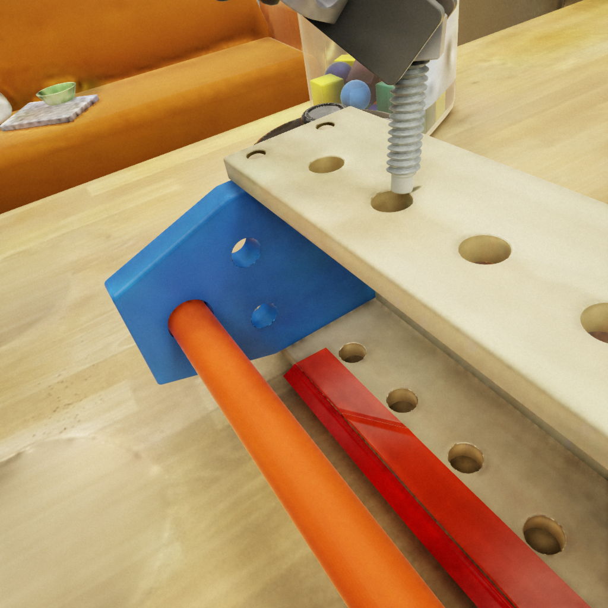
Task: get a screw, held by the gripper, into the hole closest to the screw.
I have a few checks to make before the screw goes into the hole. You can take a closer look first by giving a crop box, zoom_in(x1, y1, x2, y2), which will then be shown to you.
zoom_in(310, 60, 490, 240)
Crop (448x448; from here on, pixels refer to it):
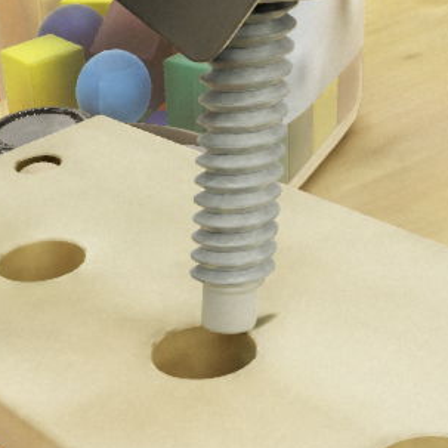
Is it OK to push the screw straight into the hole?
Not yet. Swing the screw's upper end 6° to the left and 8° toward the viewer, pivoting on its leading end. Shift the screw 3.4 mm to the left. Then push it straight in.
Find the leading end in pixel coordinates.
(228, 325)
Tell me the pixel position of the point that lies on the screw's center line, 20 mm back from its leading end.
(238, 174)
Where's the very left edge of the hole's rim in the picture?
(150, 354)
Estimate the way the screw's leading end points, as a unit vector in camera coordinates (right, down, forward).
[0.04, 0.82, 0.56]
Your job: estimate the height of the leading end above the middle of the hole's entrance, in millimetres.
3.4
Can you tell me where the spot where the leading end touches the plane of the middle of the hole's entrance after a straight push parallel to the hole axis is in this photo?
(228, 347)
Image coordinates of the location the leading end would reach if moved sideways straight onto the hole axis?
(202, 327)
